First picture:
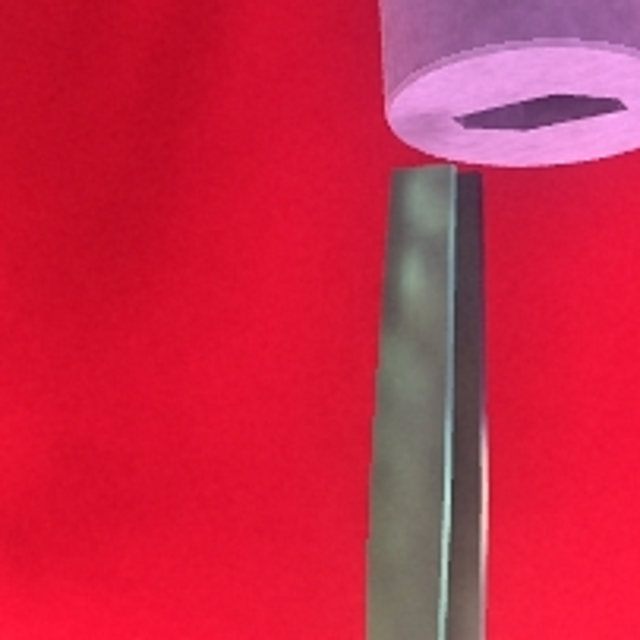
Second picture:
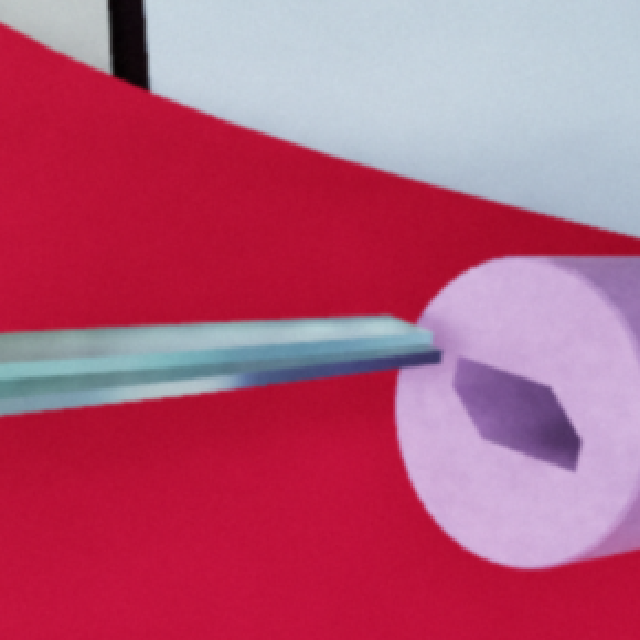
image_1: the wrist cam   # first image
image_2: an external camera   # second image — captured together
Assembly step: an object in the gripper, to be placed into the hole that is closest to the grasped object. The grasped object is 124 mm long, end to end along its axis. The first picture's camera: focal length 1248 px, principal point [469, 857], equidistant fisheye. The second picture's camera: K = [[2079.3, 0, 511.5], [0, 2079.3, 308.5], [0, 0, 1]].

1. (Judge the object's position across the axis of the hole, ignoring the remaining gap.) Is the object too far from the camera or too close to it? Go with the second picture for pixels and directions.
Too far from the camera, by 5.3 mm.
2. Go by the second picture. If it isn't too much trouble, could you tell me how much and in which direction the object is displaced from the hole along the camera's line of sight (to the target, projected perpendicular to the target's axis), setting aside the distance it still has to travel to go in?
5.3 mm away from the camera
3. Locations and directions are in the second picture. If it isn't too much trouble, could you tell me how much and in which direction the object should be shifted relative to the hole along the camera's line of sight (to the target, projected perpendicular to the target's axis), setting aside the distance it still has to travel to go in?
5.3 mm toward the camera
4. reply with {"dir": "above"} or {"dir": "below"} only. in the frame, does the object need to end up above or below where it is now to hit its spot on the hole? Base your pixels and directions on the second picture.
{"dir": "below"}
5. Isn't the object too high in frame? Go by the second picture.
Yes
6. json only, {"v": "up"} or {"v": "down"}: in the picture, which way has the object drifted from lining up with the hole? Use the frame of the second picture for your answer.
{"v": "up"}
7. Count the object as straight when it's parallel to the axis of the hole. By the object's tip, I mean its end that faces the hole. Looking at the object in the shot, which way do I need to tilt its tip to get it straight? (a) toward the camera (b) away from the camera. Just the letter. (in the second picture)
b
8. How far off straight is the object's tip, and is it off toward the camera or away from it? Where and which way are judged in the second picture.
8.3°, toward the camera
